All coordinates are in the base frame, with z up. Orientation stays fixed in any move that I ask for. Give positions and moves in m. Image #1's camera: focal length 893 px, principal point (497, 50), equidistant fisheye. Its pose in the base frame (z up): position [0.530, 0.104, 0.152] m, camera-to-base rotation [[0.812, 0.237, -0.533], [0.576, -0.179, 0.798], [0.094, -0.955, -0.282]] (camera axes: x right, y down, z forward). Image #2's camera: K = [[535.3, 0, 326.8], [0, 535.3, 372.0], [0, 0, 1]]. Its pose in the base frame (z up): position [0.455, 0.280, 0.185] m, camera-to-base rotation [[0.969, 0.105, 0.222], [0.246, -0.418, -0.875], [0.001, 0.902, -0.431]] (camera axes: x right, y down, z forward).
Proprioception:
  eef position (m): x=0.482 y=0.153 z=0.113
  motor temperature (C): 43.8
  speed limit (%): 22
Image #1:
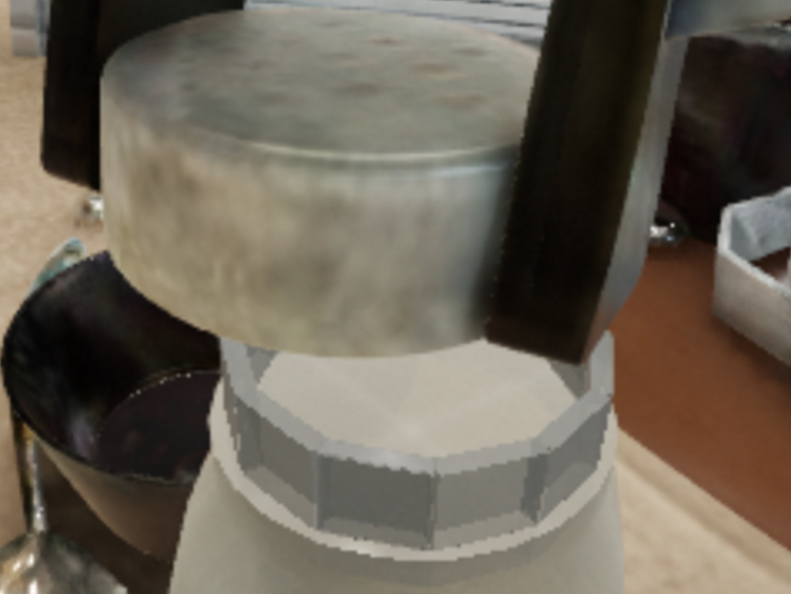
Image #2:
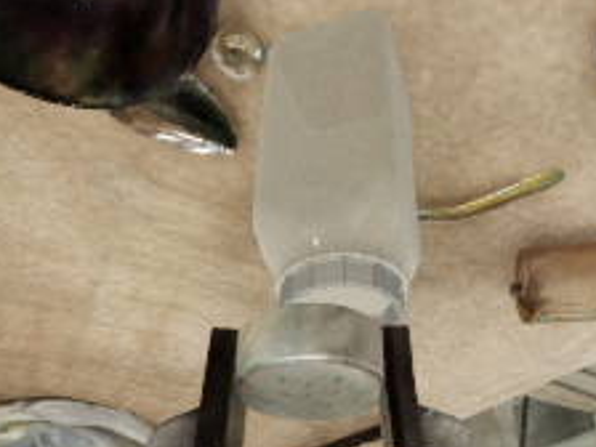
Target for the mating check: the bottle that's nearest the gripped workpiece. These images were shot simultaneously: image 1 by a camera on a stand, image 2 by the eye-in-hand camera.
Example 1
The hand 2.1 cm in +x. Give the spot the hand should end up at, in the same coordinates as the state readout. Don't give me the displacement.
x=0.503 y=0.153 z=0.113
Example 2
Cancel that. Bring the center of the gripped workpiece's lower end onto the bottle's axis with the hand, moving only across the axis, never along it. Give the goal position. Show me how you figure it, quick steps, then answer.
Now at x=0.482 y=0.153 z=0.113
Move by x=0.008 y=0.002 z=0.000
x: 0.482 + 0.008 = 0.490
y: 0.153 + 0.002 = 0.155
z: 0.113 + 0.000 = 0.113
So: x=0.490 y=0.155 z=0.113
